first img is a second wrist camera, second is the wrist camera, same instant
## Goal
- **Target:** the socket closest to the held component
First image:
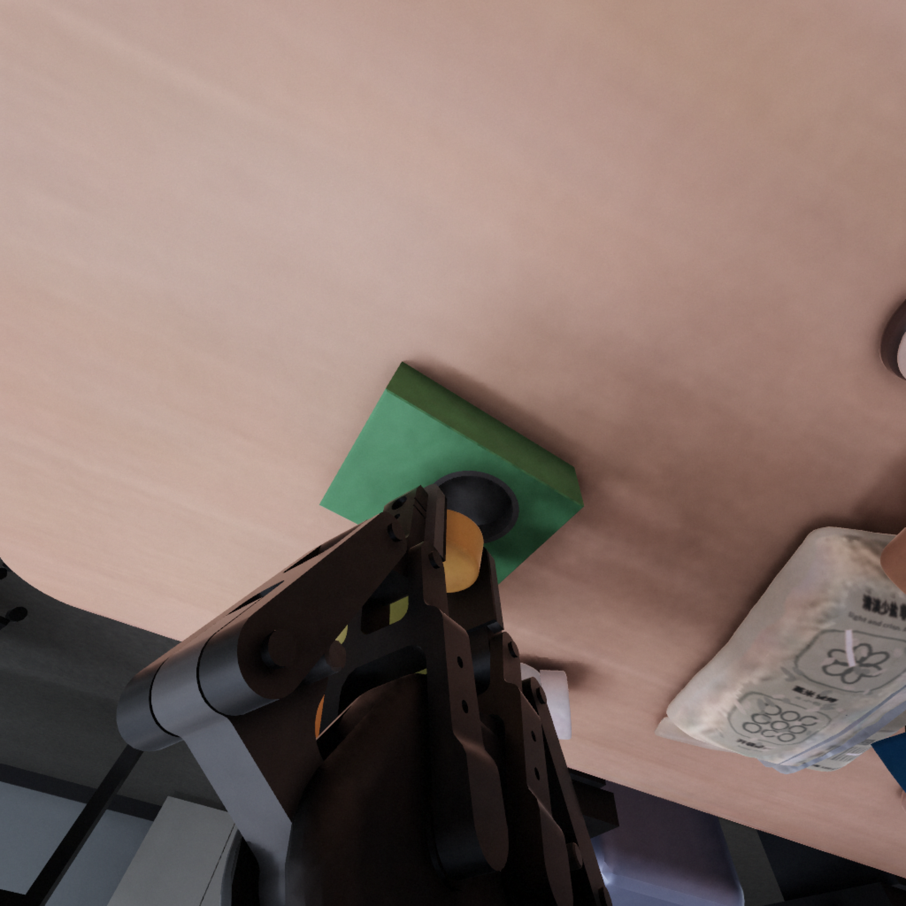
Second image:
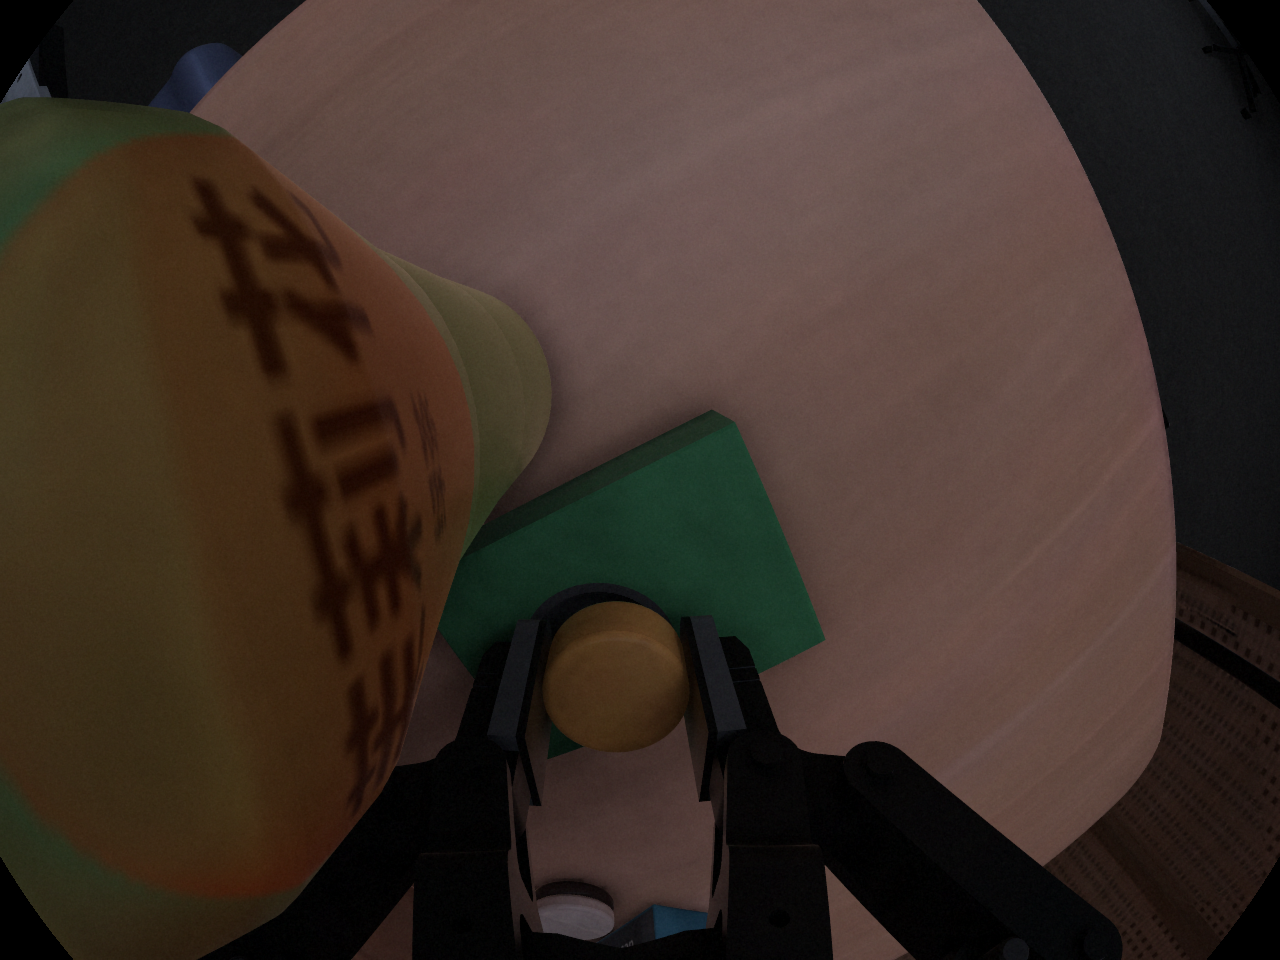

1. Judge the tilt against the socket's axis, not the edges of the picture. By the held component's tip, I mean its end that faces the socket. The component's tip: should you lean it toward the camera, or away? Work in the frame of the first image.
away
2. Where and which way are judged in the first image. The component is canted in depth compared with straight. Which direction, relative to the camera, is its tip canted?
Toward the camera
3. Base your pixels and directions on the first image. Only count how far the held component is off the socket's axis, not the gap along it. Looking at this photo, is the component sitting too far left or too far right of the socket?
It's sitting too far left.
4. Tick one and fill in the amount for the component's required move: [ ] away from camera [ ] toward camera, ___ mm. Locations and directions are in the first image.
Toward camera, 1.4 mm
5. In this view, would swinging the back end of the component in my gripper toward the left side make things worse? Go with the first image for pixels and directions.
Yes
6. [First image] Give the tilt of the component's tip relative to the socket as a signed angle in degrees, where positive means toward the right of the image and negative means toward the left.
+3°
